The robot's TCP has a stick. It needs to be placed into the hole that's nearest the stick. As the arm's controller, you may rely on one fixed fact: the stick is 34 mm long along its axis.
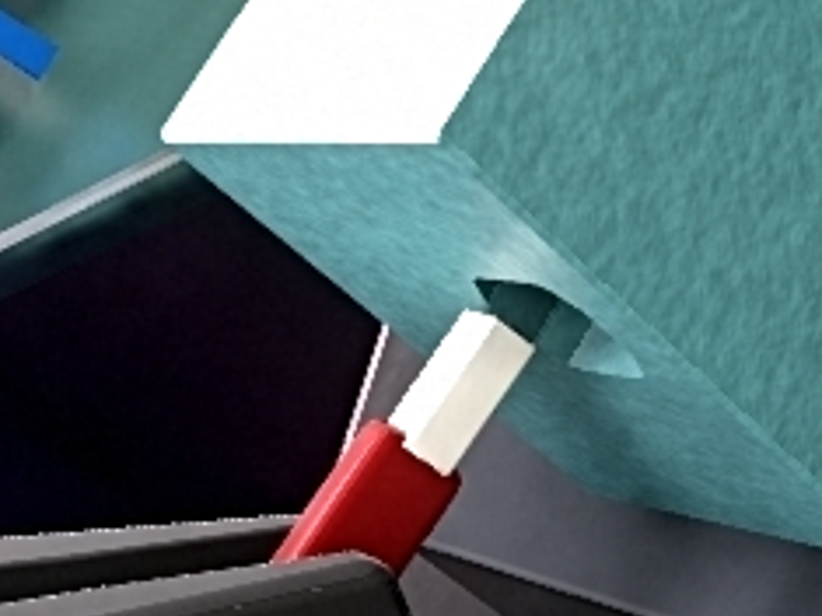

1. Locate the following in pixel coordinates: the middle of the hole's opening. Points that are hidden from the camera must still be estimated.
[557, 328]
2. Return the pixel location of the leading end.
[501, 327]
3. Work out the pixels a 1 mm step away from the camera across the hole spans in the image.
4.1
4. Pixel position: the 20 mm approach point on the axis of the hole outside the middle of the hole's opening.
[401, 582]
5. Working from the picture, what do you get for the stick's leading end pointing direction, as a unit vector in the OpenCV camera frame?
[0.56, -0.83, 0.02]
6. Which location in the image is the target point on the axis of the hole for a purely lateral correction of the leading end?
[548, 343]
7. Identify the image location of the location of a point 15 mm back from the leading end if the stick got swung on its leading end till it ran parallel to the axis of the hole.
[385, 513]
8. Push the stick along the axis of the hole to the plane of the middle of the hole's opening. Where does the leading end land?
[510, 313]
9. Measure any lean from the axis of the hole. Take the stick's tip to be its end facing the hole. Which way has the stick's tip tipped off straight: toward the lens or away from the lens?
Toward the lens, by 10°.
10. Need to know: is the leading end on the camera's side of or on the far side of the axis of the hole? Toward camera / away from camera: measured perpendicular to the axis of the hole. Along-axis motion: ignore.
far side
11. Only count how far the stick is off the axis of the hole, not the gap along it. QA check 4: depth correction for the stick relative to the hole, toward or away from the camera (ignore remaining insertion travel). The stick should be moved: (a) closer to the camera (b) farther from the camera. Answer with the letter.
a
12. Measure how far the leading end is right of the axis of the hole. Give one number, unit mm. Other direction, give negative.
-3.2
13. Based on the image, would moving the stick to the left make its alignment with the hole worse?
Yes
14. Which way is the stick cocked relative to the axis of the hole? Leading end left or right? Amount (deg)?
right, 3°
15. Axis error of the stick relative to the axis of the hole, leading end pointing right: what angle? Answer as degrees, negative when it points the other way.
3
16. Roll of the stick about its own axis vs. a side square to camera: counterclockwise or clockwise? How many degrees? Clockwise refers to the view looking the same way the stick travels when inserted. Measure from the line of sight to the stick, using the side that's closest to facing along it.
clockwise, 15°
